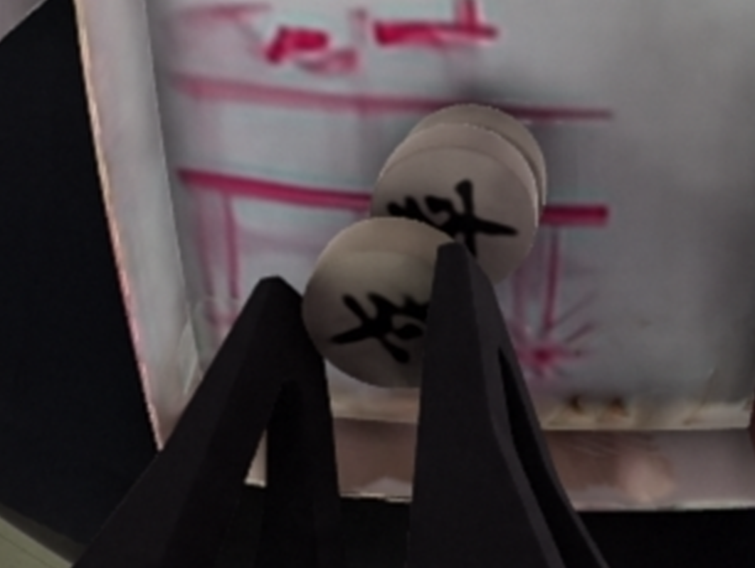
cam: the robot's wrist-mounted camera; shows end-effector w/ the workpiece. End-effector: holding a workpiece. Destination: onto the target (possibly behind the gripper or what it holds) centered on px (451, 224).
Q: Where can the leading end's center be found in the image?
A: (399, 286)

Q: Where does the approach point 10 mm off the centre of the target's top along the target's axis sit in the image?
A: (443, 255)

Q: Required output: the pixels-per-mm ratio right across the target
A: 6.4

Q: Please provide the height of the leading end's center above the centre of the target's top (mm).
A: 3.3 mm

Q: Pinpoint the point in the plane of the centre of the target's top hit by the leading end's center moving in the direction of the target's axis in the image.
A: (402, 276)

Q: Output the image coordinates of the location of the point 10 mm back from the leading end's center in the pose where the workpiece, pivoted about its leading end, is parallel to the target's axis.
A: (387, 320)

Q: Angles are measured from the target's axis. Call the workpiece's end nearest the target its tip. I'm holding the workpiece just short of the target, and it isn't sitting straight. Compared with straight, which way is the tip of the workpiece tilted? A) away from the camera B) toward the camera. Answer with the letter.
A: B

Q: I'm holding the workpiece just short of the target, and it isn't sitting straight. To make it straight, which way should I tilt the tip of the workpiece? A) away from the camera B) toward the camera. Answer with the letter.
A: A

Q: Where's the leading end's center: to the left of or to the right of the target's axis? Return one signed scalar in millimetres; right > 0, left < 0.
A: -5.1

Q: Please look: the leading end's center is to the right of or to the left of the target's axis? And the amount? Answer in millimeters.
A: Left, 5.1 mm

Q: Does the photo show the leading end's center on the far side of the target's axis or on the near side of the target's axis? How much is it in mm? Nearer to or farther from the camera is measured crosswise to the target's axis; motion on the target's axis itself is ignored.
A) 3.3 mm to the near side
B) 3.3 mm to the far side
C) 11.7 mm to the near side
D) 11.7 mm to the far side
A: D

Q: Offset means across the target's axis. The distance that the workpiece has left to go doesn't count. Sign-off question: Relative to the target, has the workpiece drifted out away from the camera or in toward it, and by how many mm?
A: Out away from the camera, 11.7 mm

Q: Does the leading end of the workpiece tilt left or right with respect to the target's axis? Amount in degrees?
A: Right, 1 degree

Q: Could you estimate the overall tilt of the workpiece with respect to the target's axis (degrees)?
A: 3 degrees
